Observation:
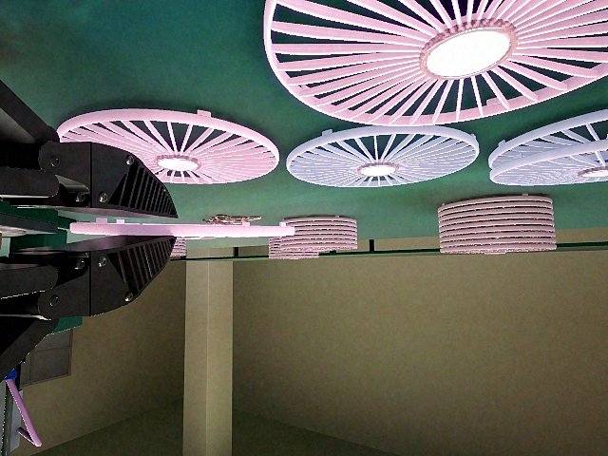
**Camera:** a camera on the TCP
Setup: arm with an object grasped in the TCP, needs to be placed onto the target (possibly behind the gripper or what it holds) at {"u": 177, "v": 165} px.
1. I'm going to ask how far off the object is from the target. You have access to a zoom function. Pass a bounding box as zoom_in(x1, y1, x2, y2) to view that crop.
zoom_in(0, 70, 320, 390)
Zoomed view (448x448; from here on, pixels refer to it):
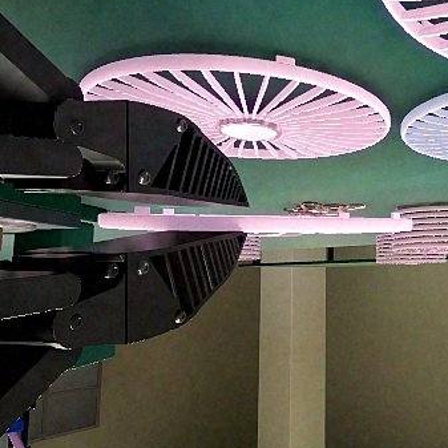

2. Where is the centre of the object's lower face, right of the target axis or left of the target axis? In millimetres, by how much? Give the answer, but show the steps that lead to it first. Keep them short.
Leading end at [269, 210], target at [249, 133]
Gap along the axis ≈ 39.0 mm
Pushed straight on, it lands at [271, 133]
Its miss has a component of 22.1 px right
Scale that way ≈ 2.1 px/mm
Offset = 22.1 / 2.1 = 10.5 mm
So: 10.5 mm right

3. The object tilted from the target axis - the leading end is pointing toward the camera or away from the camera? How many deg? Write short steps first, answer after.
If it were straight, the object would be seen about 83° from end-on
It's seen about 90° from end-on
Its tail end leans 90 - 83 = 7° away from the camera, so its leading end points toward the camera
So: 7 degrees toward
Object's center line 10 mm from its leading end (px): [269, 230]
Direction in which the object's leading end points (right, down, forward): [0.02, -1.00, -0.01]
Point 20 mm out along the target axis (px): [248, 172]
